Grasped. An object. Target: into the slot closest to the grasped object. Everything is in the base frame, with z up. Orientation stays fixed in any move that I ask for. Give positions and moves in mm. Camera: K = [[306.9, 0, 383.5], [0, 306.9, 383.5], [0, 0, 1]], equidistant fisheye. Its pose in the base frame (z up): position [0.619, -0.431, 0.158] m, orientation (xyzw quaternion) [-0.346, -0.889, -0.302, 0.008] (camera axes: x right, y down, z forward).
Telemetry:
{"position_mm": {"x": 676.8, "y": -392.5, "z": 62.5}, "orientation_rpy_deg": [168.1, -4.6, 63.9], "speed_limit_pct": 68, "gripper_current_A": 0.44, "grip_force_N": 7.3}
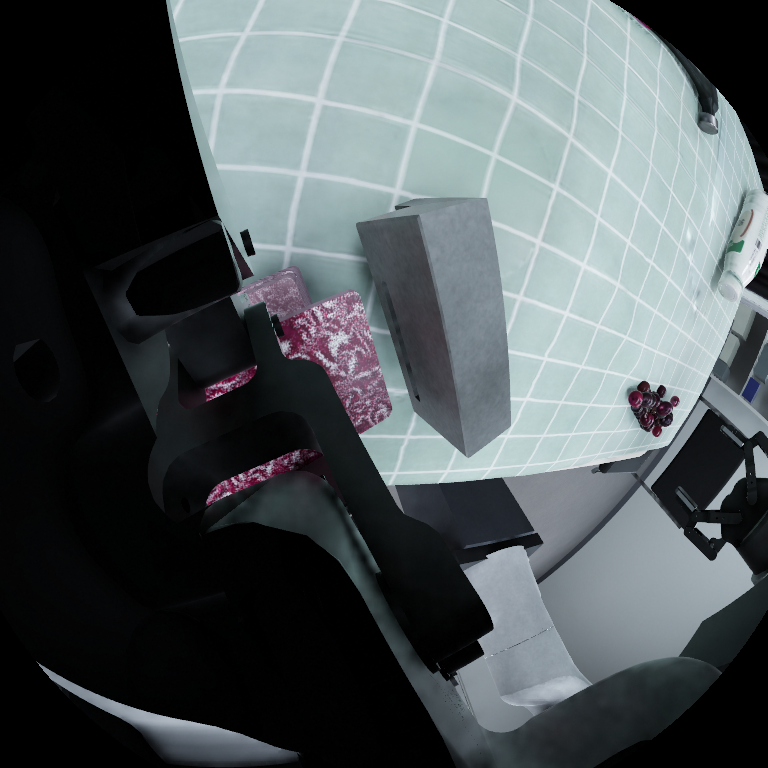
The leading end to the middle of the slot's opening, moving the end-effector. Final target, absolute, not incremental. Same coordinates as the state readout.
{"x": 667.0, "y": -385.8, "z": 58.9}
